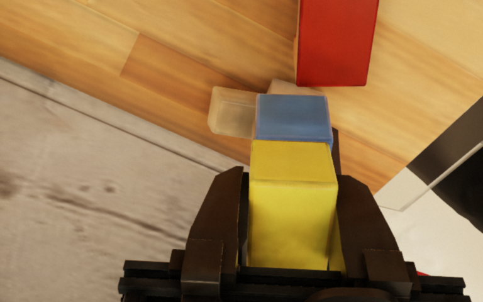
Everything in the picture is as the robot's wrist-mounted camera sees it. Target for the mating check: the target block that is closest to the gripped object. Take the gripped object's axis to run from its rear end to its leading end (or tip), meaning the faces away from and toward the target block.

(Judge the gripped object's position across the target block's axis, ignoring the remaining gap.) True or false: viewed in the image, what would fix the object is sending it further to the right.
True
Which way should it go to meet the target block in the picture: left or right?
Right
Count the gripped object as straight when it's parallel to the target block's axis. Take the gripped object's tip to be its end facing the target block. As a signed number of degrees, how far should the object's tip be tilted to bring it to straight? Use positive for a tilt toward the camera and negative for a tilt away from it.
+11°
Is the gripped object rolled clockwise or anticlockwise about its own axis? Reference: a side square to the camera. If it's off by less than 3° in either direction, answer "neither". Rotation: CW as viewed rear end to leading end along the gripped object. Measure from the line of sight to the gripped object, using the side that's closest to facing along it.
clockwise
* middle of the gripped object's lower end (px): [284, 206]
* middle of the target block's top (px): [288, 196]
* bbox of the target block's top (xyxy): [250, 137, 335, 244]
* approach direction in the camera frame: [0.03, -0.66, 0.75]
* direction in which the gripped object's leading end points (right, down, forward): [0.04, -0.51, 0.86]
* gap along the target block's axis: 5.5 mm
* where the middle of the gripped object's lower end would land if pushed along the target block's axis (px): [284, 195]
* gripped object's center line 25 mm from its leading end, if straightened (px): [287, 258]
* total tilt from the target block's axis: 11°
